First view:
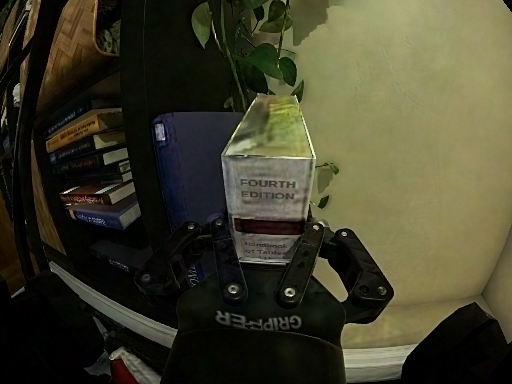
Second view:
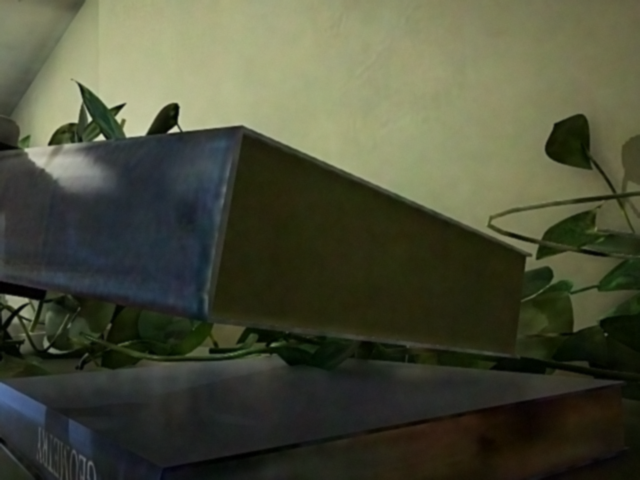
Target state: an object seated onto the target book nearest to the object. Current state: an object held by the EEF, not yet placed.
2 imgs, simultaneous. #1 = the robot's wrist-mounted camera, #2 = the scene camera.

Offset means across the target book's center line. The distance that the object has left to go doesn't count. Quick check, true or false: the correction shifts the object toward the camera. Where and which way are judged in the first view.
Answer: False
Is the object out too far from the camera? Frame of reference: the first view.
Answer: No
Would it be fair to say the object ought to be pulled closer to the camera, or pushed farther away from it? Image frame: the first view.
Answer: pushed
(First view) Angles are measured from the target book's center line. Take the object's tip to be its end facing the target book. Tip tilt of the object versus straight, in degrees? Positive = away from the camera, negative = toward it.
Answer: -11°
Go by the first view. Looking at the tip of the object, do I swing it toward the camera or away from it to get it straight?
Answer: Away
